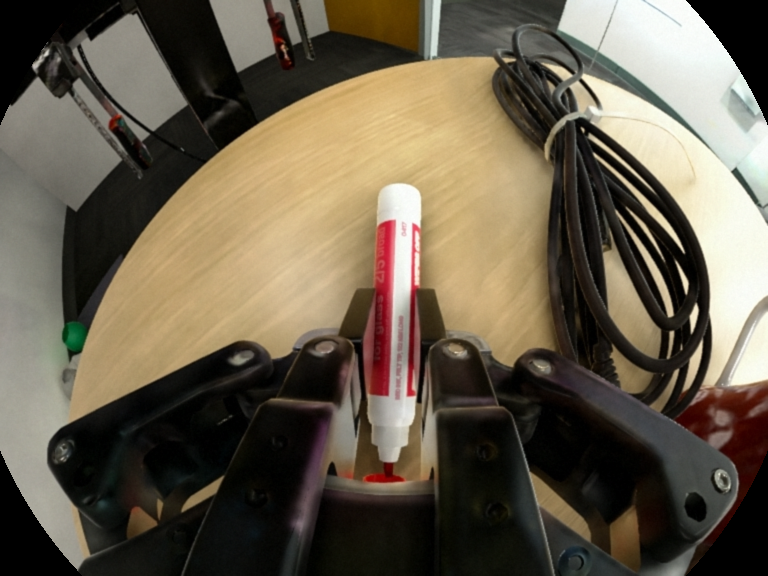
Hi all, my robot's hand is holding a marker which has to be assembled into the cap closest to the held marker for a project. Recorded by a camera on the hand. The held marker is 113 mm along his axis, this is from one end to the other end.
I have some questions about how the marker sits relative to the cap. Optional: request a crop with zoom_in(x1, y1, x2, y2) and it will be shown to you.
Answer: zoom_in(340, 400, 460, 520)
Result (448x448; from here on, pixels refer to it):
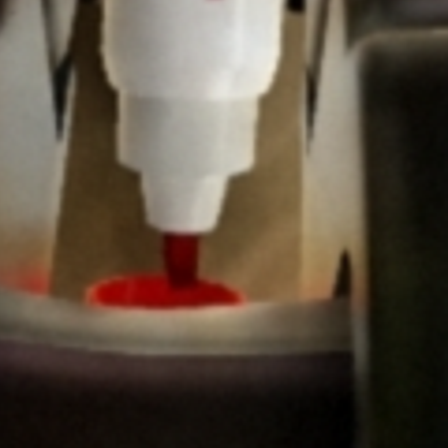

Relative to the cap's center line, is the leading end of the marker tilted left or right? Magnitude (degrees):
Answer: Left, 1 degree

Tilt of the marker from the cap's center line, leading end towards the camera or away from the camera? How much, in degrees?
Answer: Away, 3 degrees

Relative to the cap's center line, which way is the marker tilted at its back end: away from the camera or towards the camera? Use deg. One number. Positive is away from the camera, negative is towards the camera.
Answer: -3

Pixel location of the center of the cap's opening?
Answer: (166, 298)

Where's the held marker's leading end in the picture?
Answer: (180, 285)

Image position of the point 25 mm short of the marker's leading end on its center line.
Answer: (192, 43)

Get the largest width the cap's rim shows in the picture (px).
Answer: 145 px

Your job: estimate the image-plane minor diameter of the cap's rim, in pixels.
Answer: 42 px

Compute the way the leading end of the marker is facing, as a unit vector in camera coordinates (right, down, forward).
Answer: [-0.05, 0.96, -0.29]

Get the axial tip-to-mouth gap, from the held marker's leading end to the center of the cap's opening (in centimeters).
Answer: 0.14 cm

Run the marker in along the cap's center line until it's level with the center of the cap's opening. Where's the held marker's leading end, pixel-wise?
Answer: (179, 297)
